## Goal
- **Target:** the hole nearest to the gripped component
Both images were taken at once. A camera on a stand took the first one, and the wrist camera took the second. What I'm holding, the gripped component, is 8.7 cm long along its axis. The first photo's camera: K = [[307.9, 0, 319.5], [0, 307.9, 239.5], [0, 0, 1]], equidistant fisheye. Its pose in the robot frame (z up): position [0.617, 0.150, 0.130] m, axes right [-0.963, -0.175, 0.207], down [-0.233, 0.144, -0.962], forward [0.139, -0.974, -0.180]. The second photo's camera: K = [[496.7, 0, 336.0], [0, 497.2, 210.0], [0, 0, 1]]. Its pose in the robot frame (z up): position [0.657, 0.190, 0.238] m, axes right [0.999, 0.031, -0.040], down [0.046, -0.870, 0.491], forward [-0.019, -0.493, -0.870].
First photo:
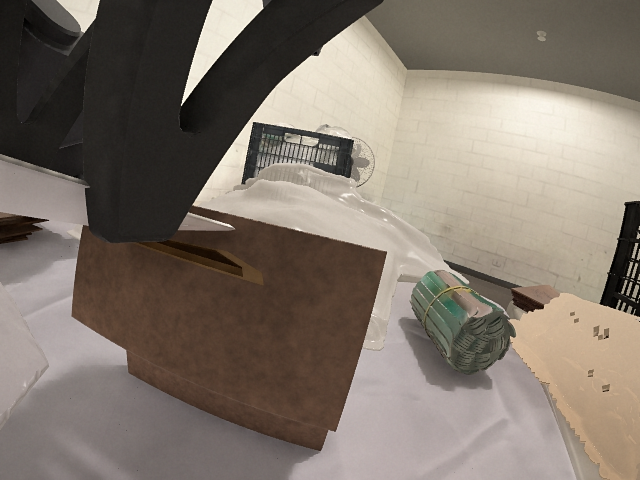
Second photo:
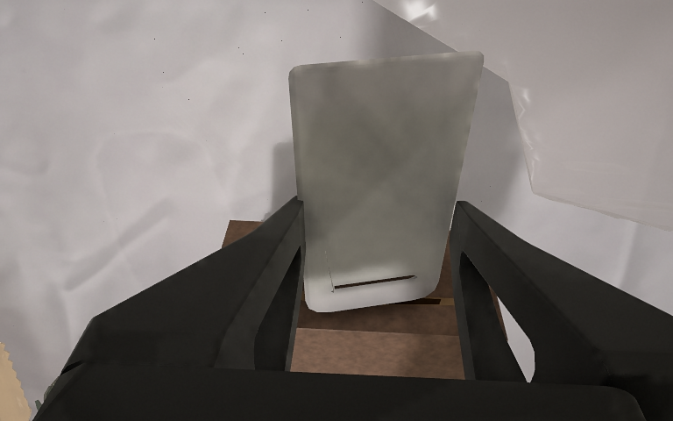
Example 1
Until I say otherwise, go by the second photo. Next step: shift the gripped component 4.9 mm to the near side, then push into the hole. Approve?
Not yet. That move goes the wrong way. Shift the gripped component 4.9 mm to the far side. Then slide it straight in.
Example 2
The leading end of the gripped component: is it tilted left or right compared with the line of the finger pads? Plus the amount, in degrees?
0 deg
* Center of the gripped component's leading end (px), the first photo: (171, 228)
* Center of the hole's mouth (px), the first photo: (172, 246)
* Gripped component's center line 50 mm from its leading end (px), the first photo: (5, 196)
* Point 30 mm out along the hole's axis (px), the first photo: (94, 240)
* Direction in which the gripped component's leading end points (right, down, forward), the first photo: [0.10, 0.07, 0.99]
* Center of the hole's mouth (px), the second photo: (373, 301)
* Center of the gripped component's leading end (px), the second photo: (372, 306)
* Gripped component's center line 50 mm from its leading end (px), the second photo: (380, 190)
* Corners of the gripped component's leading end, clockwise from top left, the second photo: (318, 313), (423, 298), (423, 300), (319, 315)
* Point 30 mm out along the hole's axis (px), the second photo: (380, 238)
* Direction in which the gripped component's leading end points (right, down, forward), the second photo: [0.00, 0.74, 0.67]
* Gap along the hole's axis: 3.1 mm
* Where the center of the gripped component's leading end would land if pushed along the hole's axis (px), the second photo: (371, 312)
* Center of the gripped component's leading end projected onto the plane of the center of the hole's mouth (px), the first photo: (177, 229)
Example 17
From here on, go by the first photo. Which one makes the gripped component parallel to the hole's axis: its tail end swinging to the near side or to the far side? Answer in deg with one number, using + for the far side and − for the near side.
1
